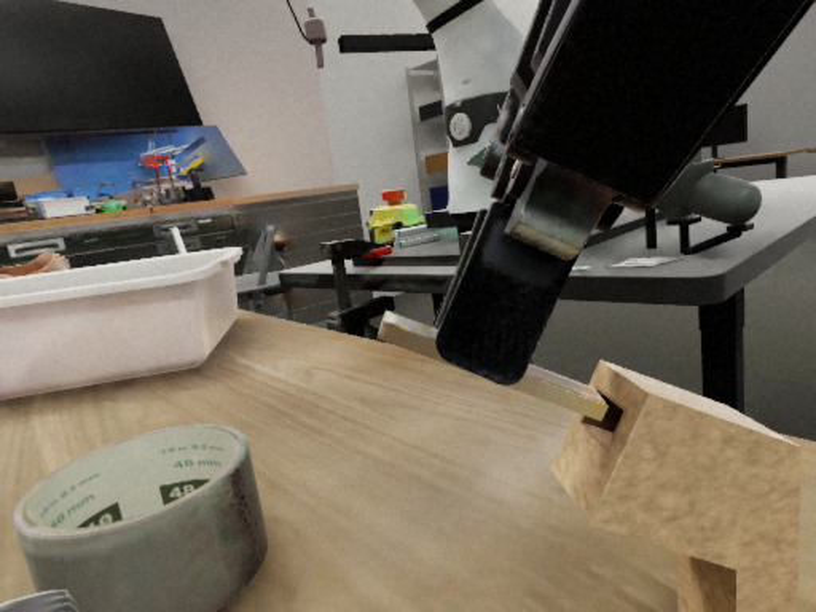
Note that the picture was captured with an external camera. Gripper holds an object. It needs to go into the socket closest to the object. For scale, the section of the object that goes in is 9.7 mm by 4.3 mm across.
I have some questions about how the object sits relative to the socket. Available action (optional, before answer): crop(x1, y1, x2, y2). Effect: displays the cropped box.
crop(470, 330, 670, 530)
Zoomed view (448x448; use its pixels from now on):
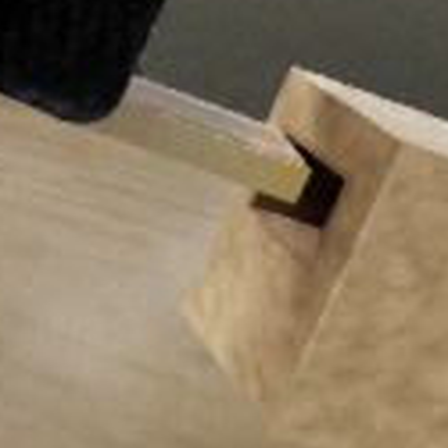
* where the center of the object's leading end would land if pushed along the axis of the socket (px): [320, 176]
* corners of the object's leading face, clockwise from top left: [289, 131], [312, 170], [294, 204], [271, 163]
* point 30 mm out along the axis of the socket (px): [53, 111]

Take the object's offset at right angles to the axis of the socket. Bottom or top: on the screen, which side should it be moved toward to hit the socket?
bottom

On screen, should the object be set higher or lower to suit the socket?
lower
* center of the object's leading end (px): [291, 166]
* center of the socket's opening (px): [295, 193]

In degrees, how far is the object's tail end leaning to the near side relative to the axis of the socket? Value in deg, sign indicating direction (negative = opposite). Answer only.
-7

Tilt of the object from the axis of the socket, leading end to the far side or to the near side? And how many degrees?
near side, 7°
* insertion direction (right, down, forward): [0.93, 0.33, 0.15]

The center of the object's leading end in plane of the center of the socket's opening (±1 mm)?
no
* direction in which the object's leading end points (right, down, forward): [0.94, 0.35, 0.03]

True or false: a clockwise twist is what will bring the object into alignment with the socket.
False

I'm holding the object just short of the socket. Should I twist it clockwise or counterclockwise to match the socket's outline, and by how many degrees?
Counterclockwise, 9 degrees.

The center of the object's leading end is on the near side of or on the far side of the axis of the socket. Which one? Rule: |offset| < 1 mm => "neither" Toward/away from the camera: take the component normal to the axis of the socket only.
near side

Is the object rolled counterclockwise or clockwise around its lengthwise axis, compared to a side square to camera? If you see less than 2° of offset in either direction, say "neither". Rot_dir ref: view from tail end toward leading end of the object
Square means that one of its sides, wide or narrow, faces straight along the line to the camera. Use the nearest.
clockwise
